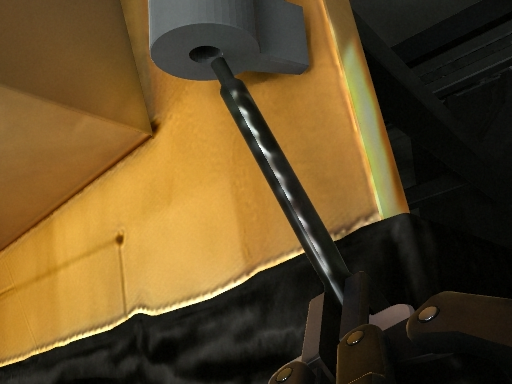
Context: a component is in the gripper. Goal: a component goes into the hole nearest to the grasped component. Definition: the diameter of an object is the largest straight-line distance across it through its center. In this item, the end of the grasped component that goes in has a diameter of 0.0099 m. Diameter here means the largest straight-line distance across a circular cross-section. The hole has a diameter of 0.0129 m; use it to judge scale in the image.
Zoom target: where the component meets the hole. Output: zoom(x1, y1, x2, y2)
zoom(150, 0, 290, 140)
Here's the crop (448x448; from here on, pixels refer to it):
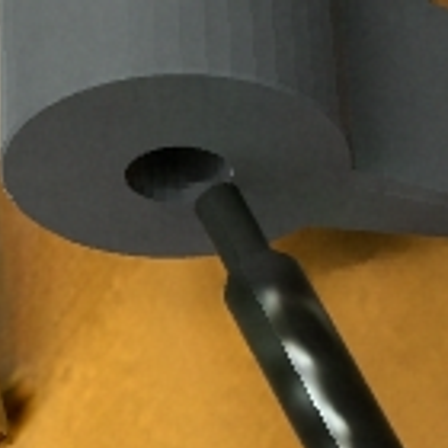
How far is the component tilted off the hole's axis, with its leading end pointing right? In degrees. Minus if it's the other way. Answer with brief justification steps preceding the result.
Leading end at (216, 200)
30 mm back along its center line: (324, 397)
If it were straight, that would be at (230, 433)
The difference has a component of 94.5 px right
At about 8.72 px/mm, that's 94.5 / 8.72 = 10.8 mm
Its tail end leans asin(10.8 / 30) = 21° that way, so its leading end points left
So: -21
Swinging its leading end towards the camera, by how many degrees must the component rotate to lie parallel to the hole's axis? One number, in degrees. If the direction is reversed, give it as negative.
8
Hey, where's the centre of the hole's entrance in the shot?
(178, 175)
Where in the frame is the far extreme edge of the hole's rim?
(180, 203)
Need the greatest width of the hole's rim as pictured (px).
108 px
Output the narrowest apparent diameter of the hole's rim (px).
57 px
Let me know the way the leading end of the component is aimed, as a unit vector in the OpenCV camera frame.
[-0.44, -0.83, 0.34]
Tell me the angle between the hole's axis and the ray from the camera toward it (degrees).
59°
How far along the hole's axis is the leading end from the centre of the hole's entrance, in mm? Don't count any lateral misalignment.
3.7 mm
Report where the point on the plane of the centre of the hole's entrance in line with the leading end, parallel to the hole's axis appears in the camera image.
(214, 173)
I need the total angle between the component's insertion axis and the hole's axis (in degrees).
22°
